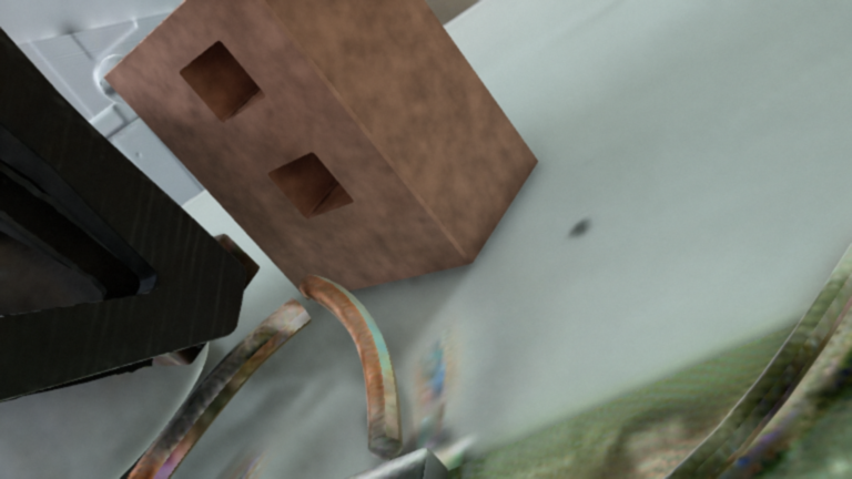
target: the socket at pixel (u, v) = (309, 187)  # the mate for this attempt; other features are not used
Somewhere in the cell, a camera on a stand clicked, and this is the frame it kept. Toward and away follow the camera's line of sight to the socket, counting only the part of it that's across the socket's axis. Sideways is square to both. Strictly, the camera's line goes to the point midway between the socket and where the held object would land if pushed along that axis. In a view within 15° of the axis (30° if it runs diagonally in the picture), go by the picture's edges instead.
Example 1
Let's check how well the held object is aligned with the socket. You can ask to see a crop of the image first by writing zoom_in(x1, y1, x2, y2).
zoom_in(170, 80, 400, 310)
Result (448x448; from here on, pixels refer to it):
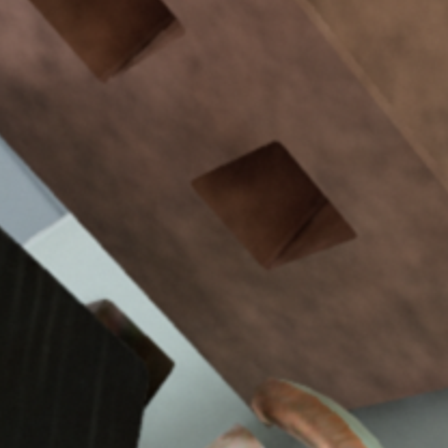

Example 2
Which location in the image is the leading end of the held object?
x=110, y=338

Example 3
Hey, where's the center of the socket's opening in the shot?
x=271, y=208

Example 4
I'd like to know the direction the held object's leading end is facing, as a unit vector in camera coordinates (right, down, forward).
[0.43, -0.72, 0.55]

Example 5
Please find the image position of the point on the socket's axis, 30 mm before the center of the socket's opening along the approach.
x=57, y=447

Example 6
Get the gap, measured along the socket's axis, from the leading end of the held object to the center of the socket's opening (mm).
16.3 mm

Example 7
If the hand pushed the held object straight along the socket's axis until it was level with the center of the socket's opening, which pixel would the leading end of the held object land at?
x=218, y=221

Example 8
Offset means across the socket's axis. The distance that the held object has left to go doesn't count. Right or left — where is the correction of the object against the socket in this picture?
Right

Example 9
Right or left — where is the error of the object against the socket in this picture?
Left

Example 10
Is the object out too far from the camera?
Yes

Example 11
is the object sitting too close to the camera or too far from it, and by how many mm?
too far from the camera, 7.6 mm

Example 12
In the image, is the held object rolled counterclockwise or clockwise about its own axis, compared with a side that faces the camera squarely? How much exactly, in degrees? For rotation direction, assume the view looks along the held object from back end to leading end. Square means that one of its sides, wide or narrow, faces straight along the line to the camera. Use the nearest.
clockwise, 17.9°

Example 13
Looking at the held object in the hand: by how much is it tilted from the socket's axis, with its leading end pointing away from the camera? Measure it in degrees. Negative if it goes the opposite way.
-1.0

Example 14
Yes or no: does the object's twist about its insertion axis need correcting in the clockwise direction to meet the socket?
No

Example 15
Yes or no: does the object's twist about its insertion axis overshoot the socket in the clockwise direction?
Yes

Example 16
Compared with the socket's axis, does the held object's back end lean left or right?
right

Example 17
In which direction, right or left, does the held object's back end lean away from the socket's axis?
right

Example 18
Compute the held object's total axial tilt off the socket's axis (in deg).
4.4°
